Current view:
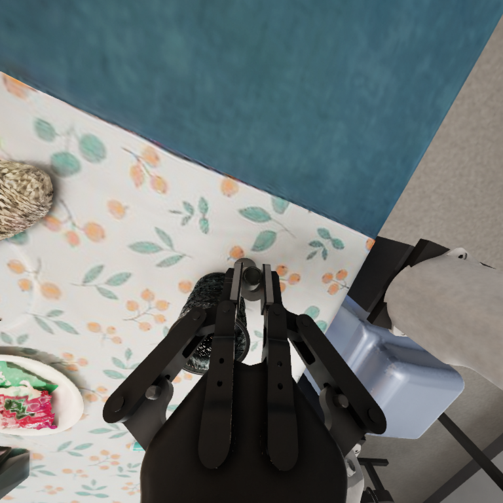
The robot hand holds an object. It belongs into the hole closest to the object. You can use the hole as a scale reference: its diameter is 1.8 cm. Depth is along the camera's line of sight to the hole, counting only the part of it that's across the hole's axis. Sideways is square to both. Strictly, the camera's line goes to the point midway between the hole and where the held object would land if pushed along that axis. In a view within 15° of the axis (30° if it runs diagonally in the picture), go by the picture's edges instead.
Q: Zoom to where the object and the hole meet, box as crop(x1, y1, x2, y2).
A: crop(180, 230, 280, 330)
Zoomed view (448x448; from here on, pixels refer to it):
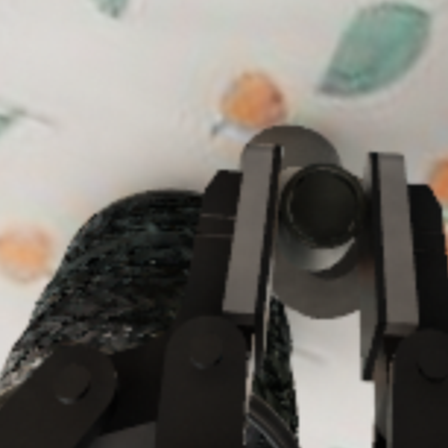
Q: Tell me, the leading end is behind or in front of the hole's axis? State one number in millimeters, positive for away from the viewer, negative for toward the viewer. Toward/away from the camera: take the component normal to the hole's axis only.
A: -11
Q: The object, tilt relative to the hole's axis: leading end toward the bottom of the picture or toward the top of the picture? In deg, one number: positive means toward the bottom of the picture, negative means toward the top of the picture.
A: 8
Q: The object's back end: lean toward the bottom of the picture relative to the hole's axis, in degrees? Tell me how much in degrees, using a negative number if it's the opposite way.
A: -8
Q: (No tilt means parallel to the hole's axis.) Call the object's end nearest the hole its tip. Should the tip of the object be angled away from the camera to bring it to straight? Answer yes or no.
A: no
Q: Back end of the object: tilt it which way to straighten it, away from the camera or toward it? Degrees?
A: Away from the camera, 18°
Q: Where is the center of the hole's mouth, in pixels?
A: [330, 244]
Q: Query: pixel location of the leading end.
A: [312, 233]
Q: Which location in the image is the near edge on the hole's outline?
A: [299, 232]
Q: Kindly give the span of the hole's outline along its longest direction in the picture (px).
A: 71
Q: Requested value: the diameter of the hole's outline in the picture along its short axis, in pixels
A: 65
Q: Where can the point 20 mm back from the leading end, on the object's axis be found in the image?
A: [317, 220]
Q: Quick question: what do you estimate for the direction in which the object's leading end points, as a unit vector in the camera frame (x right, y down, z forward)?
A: [-0.06, 0.31, 0.95]
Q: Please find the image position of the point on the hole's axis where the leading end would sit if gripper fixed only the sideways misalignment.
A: [353, 254]
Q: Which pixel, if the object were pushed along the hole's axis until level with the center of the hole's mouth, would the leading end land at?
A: [293, 225]
